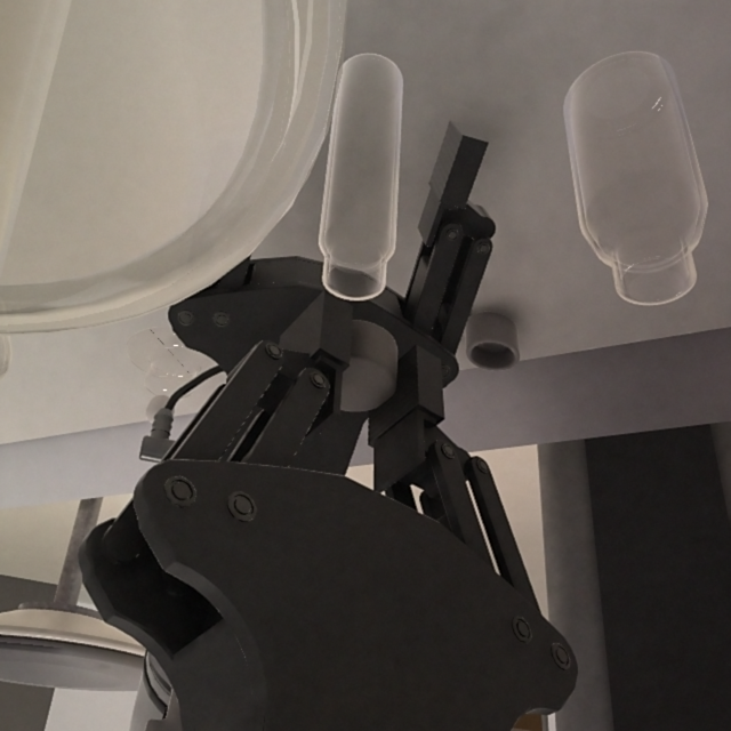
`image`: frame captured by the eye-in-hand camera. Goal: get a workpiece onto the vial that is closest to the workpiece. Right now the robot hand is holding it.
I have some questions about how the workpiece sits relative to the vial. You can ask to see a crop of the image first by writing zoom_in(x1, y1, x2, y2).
zoom_in(230, 220, 460, 450)
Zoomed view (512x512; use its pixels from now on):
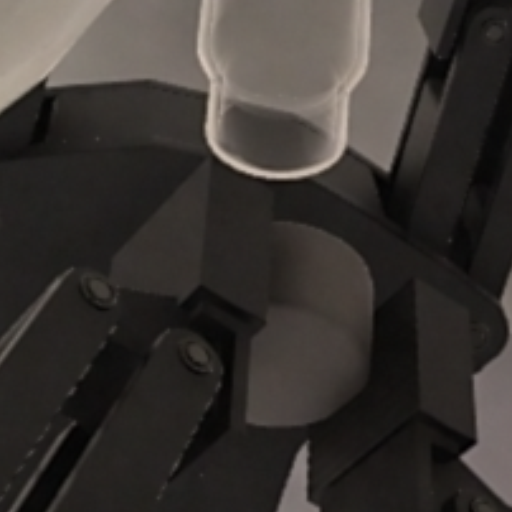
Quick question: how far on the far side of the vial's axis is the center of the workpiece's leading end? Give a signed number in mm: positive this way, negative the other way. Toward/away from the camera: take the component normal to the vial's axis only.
+1
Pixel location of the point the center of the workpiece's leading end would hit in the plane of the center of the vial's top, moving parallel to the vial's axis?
[289, 151]
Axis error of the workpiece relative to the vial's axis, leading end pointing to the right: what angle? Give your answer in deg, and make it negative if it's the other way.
+1
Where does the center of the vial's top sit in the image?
[274, 146]
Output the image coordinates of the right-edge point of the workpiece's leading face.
[373, 293]
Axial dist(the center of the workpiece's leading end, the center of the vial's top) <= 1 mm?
no
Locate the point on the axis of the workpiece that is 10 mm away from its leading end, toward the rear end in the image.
[273, 353]
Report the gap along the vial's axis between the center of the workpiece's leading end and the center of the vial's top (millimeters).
18 mm
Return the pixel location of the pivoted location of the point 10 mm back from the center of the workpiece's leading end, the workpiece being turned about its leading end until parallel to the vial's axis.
[273, 364]
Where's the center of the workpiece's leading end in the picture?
[279, 285]
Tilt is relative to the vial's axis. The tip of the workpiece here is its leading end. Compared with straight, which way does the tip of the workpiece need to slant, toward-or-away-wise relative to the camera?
Toward the camera
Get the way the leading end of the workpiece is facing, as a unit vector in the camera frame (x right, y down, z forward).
[0.06, -0.73, 0.68]
